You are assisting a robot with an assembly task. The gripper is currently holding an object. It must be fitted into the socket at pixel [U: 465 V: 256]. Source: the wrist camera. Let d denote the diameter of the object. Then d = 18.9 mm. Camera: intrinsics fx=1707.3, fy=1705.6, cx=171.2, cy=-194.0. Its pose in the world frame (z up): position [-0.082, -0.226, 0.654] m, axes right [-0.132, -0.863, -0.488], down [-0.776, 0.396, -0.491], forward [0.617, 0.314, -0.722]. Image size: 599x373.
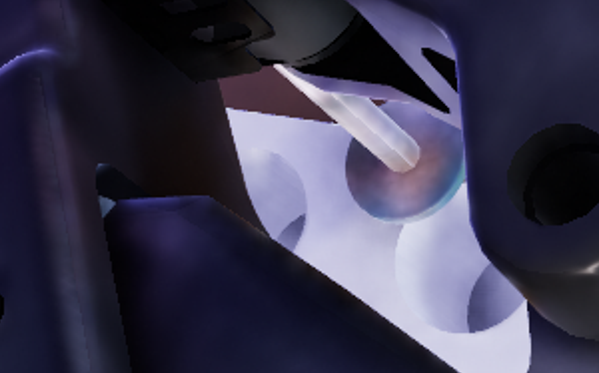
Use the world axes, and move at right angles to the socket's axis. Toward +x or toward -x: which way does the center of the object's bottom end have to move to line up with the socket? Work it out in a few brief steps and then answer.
Move to the right ≈ 4.3 mm, along [-0.15, -0.99, 0.00]
Move toward the bottom of the picture ≈ 12.4 mm, along [-0.99, 0.15, 0.00]
x: 4.3 × -0.15 + 12.4 × -0.99 = -12.9 mm
=> -x
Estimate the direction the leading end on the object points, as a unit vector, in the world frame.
[-0.08, -0.05, -1.00]
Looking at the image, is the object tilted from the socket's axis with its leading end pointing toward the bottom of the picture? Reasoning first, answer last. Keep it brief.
Leading end at [409, 161]
20 mm back along its center line: [343, 101]
If it were straight, that would be at [351, 109]
The difference has a component of 9.9 px toward the top of the picture
At about 6.98 px/mm, that's 9.9 / 6.98 = 1.4 mm
Its rear end leans asin(1.4 / 20) = 4° that way, so its leading end points toward the bottom of the picture
=> yes
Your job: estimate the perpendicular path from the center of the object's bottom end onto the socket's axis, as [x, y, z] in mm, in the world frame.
[-12.9, -2.4, 0.0]
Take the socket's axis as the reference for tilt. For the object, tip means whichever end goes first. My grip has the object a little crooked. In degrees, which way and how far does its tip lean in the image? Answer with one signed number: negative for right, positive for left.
-3°
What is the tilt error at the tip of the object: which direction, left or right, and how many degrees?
Right, 3°
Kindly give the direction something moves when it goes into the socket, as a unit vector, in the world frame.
[0.00, 0.00, -1.00]
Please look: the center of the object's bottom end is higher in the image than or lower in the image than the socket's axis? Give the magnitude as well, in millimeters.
12.4 mm higher
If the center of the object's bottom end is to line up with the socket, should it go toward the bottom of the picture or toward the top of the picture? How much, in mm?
12.4 mm down
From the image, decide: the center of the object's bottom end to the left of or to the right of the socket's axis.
left
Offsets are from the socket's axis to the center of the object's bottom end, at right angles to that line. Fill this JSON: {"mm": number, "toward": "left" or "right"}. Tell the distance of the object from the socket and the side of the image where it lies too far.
{"mm": 4.3, "toward": "left"}
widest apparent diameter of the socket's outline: 154 px
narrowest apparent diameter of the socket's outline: 141 px
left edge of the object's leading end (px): [349, 175]
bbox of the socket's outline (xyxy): [395, 182, 539, 333]
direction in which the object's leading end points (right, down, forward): [0.54, 0.53, 0.66]
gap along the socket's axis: 7.1 mm
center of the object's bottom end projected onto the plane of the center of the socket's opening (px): [429, 177]
